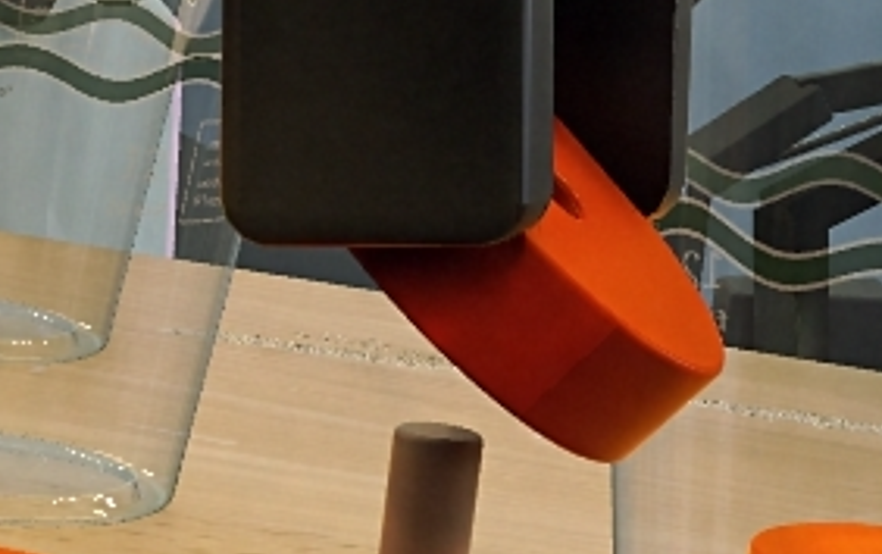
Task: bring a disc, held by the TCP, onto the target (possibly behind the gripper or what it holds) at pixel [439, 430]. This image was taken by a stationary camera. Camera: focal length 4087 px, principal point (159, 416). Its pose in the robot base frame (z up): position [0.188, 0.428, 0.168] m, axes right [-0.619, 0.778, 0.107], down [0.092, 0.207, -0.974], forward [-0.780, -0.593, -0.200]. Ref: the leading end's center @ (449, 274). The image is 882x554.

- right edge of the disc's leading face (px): (626, 447)
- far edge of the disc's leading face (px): (473, 218)
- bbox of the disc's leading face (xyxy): [268, 87, 626, 467]
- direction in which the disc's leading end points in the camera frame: [-0.69, 0.65, 0.31]
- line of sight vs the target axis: 78.7°
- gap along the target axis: 13.0 mm
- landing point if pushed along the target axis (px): (427, 449)
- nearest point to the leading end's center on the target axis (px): (460, 259)
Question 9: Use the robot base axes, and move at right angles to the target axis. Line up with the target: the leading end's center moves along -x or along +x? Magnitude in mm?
6.9 mm -x
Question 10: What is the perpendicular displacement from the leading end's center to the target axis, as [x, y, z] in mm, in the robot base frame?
[-6.9, -3.7, 0.0]
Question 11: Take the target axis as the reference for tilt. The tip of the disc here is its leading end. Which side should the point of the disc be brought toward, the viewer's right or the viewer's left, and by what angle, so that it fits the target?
The viewer's right, 38.8°
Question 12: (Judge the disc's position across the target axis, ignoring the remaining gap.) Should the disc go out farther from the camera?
Yes
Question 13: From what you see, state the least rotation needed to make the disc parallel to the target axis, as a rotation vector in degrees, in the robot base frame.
[36, 16, 0]
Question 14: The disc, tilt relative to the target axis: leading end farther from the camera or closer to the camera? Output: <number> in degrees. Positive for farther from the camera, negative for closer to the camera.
8.3
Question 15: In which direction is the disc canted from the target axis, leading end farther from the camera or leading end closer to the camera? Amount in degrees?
8.3° farther
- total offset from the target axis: 7.8 mm
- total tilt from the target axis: 39.5°
